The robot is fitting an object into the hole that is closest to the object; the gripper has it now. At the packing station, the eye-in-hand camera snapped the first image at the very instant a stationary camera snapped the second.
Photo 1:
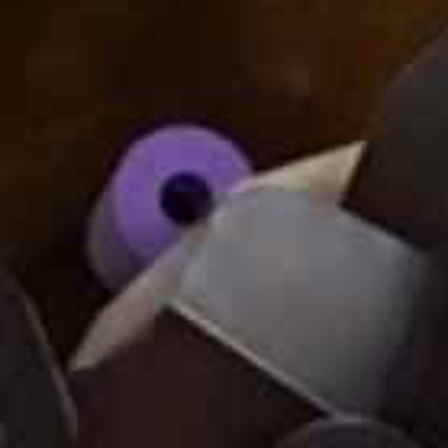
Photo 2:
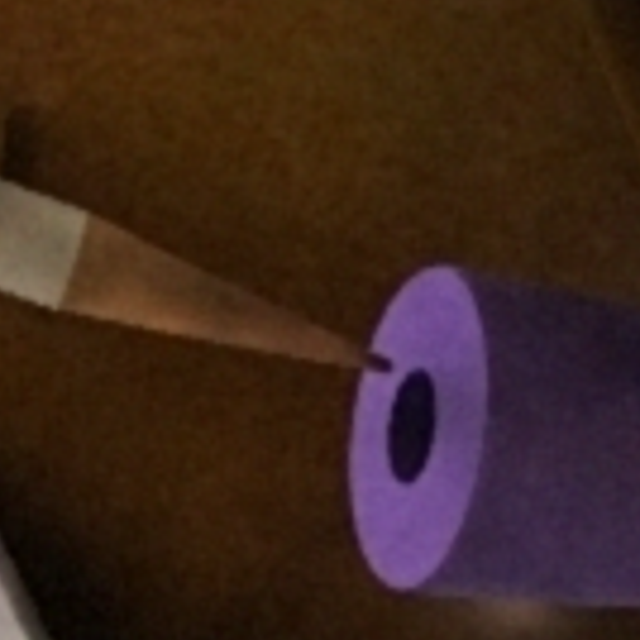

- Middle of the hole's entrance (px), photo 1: (185, 198)
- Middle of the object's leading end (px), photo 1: (205, 214)
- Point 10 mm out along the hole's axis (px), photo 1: (197, 185)
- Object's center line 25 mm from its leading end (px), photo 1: (260, 200)
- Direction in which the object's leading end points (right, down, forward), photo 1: [-0.30, 0.27, 0.92]
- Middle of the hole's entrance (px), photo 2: (411, 426)
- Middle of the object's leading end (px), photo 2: (390, 367)
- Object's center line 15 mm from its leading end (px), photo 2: (163, 292)
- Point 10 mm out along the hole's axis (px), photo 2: (259, 402)
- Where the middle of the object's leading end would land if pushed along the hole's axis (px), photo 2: (417, 372)
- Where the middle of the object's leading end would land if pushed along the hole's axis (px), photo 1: (202, 216)
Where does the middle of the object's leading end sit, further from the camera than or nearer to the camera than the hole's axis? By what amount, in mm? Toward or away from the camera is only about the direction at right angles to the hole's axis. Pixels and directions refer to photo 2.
Further, 0.3 mm
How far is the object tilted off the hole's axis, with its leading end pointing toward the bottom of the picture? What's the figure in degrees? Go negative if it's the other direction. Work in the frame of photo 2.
7
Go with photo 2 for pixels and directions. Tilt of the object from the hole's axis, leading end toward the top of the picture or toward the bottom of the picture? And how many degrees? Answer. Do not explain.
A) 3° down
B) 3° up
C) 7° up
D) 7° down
D
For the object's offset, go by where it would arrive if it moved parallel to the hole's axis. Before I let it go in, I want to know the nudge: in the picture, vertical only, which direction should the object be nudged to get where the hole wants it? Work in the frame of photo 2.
Down
